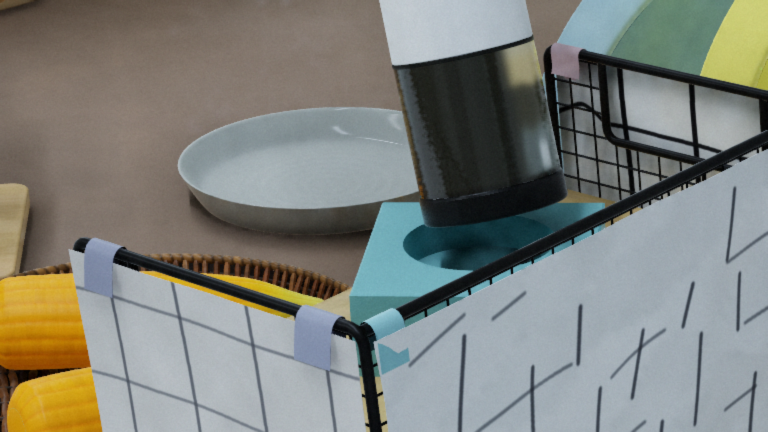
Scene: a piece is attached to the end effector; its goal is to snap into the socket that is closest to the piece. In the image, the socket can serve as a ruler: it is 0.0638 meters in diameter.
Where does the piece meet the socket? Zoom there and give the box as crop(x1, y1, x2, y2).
crop(320, 0, 740, 420)
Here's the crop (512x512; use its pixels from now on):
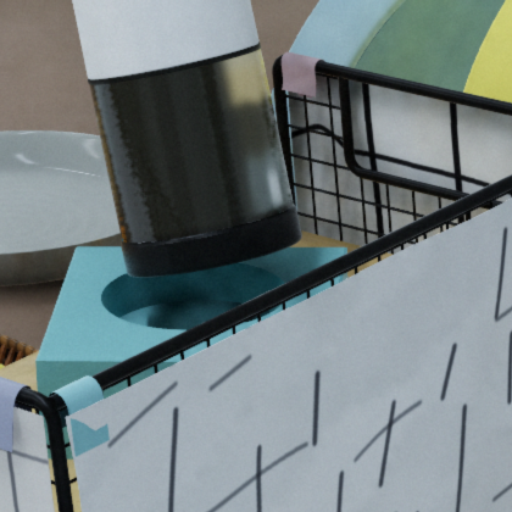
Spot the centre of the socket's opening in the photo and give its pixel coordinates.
(194, 294)
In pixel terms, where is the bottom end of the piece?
(214, 256)
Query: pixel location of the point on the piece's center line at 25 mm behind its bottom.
(199, 185)
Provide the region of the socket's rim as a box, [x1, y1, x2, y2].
[101, 259, 287, 329]
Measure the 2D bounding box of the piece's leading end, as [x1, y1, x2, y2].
[127, 235, 302, 278]
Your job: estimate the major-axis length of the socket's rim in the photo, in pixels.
186
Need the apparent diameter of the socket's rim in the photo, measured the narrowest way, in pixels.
69
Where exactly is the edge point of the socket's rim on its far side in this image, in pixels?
(193, 260)
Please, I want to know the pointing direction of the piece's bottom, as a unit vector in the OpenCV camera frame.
[0.21, 0.97, 0.11]
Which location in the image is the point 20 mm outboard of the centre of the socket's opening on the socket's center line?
(192, 239)
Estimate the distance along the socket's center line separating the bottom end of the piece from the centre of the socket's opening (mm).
11.4
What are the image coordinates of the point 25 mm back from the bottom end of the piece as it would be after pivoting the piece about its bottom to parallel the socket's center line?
(212, 188)
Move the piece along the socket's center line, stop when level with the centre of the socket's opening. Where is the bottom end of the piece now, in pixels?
(216, 287)
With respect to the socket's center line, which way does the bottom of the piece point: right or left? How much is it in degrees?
10° right
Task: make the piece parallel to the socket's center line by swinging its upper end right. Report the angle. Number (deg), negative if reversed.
10
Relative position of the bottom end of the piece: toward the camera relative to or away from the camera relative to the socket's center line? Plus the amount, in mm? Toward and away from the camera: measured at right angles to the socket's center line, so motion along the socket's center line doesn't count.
4.8 mm away
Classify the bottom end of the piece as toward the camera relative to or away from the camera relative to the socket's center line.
away
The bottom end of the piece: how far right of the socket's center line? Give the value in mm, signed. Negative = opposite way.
7.5
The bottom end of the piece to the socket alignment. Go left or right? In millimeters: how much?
7.5 mm left
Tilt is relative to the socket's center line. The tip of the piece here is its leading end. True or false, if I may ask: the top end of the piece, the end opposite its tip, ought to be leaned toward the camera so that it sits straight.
True
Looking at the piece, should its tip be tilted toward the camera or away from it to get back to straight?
away
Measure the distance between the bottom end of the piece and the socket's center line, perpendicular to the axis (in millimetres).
8.9
